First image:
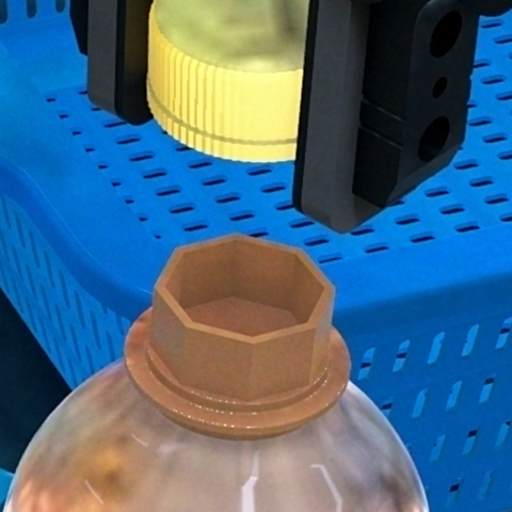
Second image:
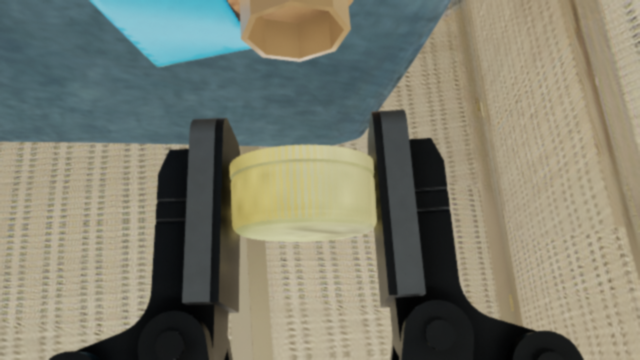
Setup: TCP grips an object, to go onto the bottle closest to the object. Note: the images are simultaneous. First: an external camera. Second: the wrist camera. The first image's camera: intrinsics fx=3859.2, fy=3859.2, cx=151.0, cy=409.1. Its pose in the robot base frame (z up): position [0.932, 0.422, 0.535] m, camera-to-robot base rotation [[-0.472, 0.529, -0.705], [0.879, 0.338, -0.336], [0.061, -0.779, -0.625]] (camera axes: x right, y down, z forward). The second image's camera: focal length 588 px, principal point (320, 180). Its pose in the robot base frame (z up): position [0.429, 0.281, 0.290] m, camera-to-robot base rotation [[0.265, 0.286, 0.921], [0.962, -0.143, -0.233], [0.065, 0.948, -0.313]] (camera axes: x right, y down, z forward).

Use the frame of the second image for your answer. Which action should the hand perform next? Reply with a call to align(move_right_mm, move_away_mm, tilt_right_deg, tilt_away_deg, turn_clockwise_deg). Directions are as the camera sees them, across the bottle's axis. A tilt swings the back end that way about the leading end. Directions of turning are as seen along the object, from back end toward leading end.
align(0.2, -0.1, 2, -4, 0)
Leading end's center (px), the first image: (261, 94)
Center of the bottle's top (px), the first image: (245, 286)
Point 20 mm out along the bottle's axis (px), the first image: (256, 168)
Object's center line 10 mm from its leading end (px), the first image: (261, 32)
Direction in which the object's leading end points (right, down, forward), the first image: [0.01, 0.76, 0.65]
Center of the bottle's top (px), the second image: (295, 34)
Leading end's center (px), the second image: (302, 165)
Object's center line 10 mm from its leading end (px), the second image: (303, 212)
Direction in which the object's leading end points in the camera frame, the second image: [-0.03, -0.97, 0.24]
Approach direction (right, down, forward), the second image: [-0.07, -0.95, 0.31]
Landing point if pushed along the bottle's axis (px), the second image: (294, 34)
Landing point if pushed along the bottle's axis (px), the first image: (243, 286)
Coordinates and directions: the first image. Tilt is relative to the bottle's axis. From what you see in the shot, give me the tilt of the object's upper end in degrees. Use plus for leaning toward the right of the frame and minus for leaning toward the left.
-4°
